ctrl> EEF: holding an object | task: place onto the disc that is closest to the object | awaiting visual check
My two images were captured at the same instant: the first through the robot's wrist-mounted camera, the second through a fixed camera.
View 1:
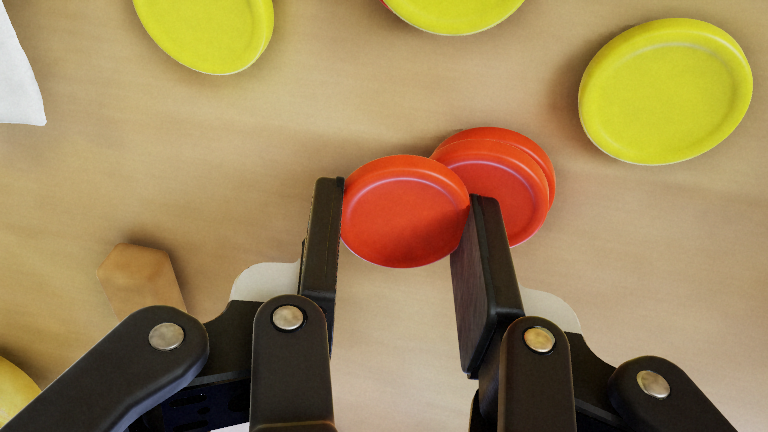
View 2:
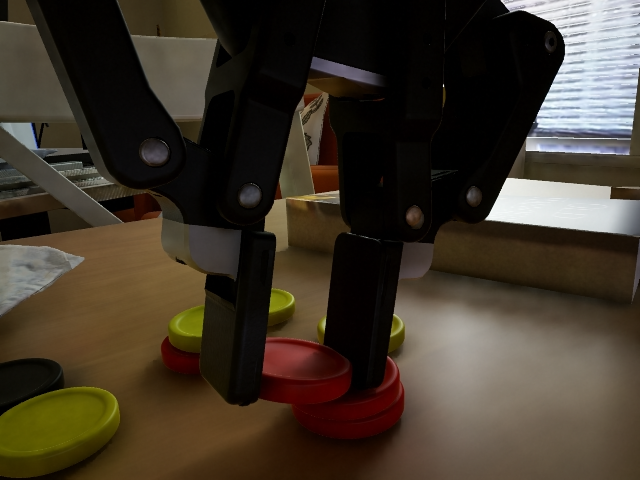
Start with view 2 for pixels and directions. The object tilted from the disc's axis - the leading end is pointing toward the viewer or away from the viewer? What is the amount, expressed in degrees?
9 deg toward
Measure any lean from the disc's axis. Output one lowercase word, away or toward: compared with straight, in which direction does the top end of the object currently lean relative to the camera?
away
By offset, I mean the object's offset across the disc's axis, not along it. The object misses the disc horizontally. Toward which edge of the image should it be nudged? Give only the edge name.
right
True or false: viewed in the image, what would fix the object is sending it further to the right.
True
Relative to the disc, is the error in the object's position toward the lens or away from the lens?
Toward the lens
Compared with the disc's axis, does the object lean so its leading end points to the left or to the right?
left
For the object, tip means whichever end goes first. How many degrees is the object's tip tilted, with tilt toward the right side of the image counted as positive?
-9°
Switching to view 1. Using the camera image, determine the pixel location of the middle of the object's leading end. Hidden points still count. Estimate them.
(402, 207)
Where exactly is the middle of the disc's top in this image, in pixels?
(479, 206)
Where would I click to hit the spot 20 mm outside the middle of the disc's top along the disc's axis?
(468, 267)
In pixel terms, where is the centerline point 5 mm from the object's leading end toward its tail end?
(402, 221)
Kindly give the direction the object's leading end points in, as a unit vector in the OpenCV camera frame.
[0.01, -0.66, 0.75]
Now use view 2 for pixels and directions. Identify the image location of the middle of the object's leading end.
(287, 377)
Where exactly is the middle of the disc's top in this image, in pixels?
(341, 369)
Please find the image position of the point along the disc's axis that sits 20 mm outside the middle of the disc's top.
(339, 301)
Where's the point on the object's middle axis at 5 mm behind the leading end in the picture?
(289, 358)
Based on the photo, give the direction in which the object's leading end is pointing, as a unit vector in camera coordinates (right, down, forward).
[-0.12, 0.99, 0.09]
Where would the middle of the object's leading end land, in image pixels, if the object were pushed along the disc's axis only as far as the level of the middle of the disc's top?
(288, 392)
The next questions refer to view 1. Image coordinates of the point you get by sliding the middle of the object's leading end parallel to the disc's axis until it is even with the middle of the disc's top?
(406, 196)
